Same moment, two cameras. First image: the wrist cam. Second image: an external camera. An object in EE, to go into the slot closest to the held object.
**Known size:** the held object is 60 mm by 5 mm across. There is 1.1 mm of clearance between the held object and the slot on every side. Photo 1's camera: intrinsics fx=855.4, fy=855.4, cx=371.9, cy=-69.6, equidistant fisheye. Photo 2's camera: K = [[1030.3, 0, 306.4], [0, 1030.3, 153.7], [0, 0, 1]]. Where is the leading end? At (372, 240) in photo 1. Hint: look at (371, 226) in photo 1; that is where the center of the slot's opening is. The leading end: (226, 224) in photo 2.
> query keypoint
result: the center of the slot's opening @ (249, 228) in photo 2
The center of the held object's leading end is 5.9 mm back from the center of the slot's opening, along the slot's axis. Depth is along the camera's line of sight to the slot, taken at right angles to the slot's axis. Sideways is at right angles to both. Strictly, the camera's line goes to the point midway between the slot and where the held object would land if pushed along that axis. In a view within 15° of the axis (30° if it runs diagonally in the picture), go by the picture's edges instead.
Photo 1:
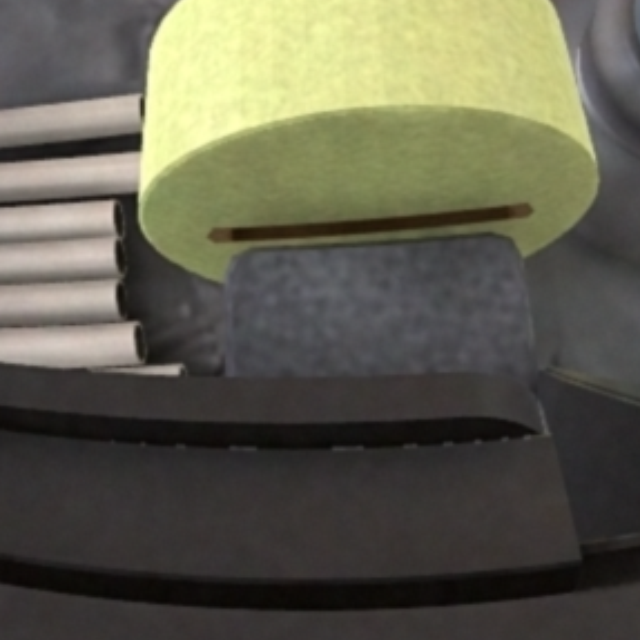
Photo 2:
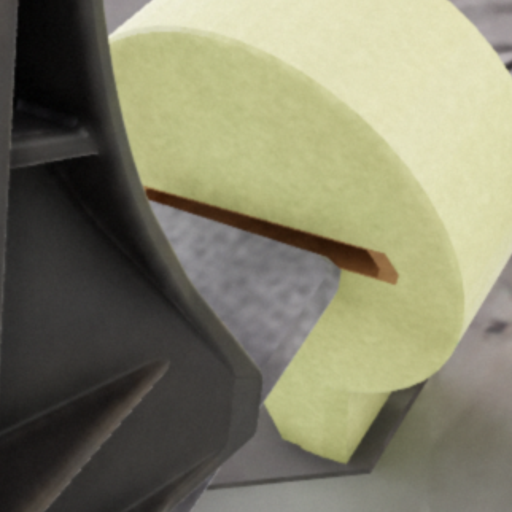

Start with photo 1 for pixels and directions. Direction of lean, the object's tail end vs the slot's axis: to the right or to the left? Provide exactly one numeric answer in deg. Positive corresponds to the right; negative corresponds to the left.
-0.8

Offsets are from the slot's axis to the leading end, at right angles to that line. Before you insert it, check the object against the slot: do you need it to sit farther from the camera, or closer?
Farther

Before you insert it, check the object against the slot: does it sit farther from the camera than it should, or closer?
Closer

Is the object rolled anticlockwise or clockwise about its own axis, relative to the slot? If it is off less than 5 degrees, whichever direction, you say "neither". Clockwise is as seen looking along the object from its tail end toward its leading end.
neither

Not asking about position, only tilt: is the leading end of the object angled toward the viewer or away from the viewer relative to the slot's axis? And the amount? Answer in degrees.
5.4 degrees toward
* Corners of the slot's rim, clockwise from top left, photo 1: (223, 228), (518, 204), (514, 218), (229, 241)
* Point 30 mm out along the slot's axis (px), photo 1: (384, 361)
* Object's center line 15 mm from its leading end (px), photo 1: (378, 312)
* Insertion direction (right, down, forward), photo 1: [-0.08, -0.73, 0.68]
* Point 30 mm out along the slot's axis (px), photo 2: (163, 328)
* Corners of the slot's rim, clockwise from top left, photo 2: (133, 184), (376, 253), (381, 279), (142, 208)
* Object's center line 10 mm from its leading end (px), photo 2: (198, 259)
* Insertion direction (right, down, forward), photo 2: [0.51, -0.59, 0.62]
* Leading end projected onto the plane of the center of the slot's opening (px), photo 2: (242, 206)
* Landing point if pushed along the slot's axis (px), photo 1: (369, 214)
